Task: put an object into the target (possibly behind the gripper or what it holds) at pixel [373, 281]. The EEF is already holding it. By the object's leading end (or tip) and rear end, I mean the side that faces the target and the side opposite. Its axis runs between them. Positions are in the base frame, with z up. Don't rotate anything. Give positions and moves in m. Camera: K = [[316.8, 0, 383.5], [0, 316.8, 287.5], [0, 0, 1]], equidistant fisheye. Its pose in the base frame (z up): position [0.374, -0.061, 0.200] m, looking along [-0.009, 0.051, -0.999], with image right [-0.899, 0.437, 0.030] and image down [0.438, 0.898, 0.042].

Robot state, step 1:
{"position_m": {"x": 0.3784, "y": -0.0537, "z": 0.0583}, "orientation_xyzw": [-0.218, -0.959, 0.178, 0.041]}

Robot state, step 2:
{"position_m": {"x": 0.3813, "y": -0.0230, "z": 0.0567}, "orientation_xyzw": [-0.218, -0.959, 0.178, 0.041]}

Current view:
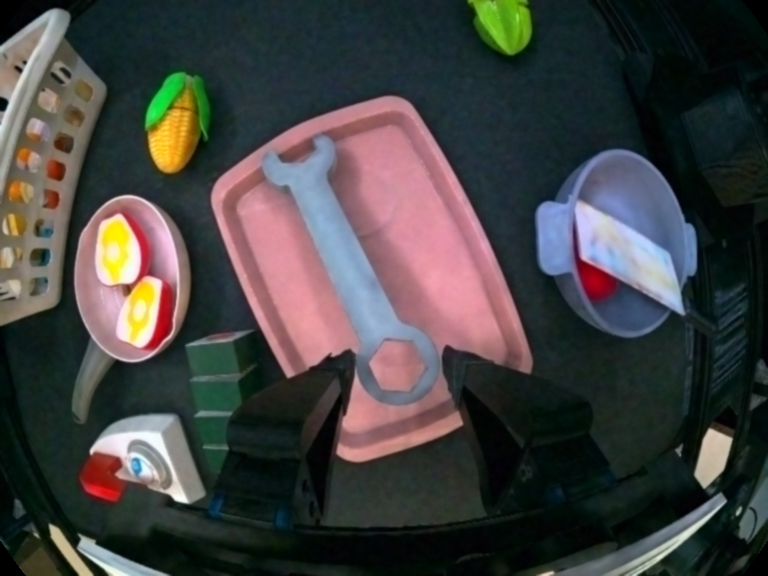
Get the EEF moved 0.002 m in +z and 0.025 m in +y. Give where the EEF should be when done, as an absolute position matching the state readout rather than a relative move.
{"x": 0.3813, "y": 0.0020, "z": 0.0587}
